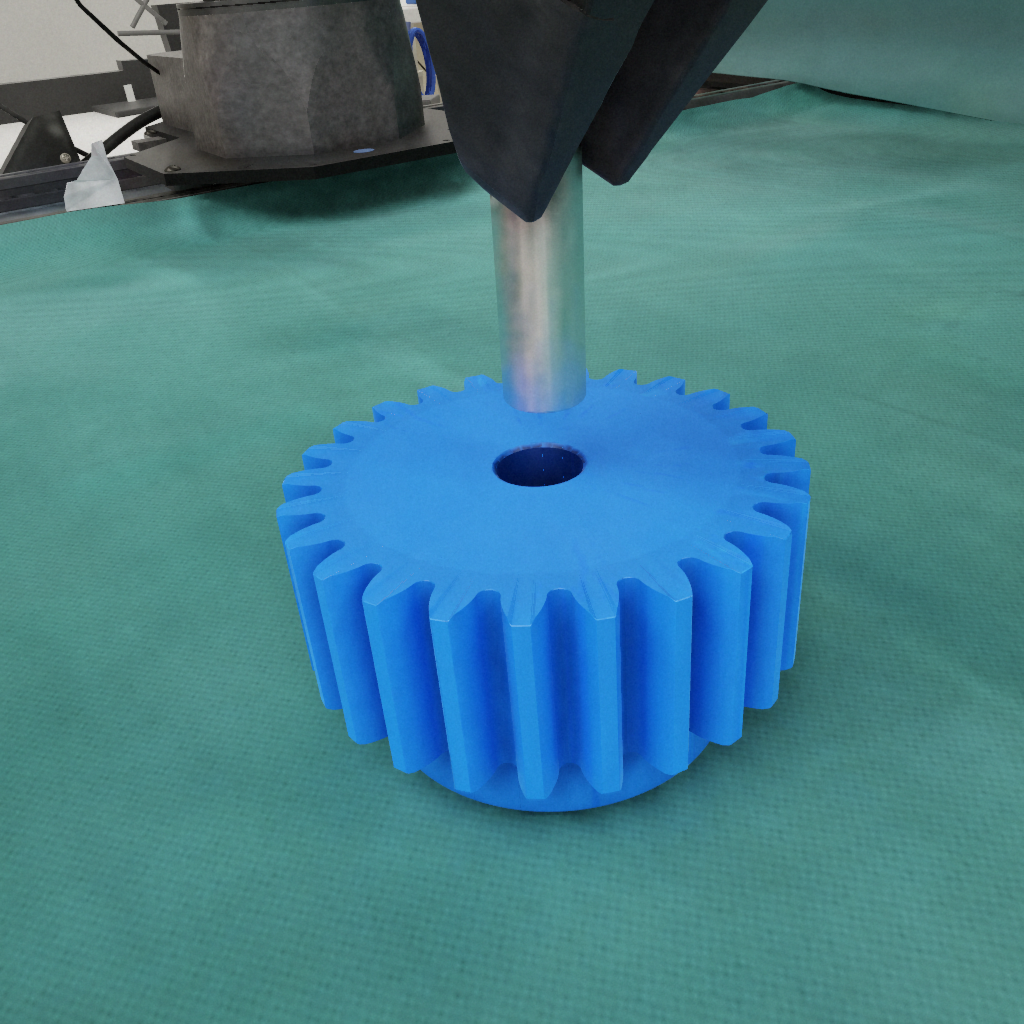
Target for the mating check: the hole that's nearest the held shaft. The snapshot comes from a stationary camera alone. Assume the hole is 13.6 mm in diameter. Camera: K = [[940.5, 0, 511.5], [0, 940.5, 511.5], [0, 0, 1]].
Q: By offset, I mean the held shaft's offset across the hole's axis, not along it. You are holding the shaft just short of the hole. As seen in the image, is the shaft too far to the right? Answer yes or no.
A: Yes
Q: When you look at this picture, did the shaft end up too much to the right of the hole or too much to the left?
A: right
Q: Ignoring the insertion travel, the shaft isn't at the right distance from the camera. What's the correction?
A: Move it farther from the camera.
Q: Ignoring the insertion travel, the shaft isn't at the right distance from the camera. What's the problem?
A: It's too close to the camera.
